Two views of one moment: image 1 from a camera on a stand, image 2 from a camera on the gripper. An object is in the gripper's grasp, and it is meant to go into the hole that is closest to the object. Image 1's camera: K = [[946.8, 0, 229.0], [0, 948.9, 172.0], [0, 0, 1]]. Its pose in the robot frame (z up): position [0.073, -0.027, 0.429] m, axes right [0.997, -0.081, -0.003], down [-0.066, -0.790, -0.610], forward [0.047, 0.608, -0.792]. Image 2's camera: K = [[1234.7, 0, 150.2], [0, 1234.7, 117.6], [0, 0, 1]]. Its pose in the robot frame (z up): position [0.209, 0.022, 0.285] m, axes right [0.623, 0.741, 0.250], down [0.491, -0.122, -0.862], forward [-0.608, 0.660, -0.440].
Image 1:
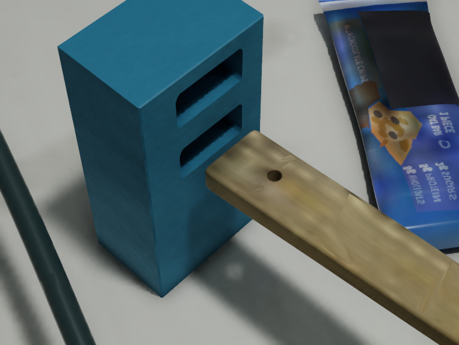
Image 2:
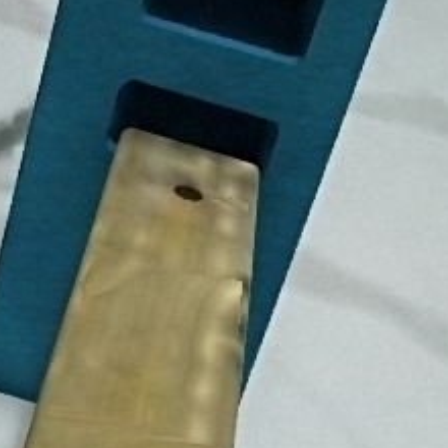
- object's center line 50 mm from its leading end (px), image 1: [348, 241]
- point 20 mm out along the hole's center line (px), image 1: [256, 174]
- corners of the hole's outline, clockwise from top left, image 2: [122, 76], [282, 123], [257, 195], [102, 149]
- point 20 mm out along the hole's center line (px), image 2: [177, 190]
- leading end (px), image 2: [185, 166]
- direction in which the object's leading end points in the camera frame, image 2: [0.12, -0.40, 0.91]
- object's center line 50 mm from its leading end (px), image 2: [150, 327]
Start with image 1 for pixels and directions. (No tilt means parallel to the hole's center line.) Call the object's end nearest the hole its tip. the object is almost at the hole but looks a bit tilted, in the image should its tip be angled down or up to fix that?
its tip should be angled up.
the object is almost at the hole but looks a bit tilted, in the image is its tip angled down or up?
its tip is angled down.
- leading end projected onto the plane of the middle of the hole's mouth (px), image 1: [212, 144]
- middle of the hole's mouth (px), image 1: [211, 141]
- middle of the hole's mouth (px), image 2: [191, 136]
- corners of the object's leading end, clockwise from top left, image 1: [202, 168], [253, 126], [253, 145], [204, 187]
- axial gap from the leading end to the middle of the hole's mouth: 7.3 mm
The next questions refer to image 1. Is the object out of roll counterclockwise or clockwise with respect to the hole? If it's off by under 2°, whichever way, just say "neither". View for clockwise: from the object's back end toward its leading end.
neither
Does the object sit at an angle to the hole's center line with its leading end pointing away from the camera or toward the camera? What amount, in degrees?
away, 1°
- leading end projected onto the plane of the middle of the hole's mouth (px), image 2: [190, 147]
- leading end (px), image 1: [228, 156]
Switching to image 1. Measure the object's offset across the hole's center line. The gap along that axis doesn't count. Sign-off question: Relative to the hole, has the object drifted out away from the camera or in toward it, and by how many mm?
Out away from the camera, 2.1 mm
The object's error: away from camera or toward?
Away from the camera.
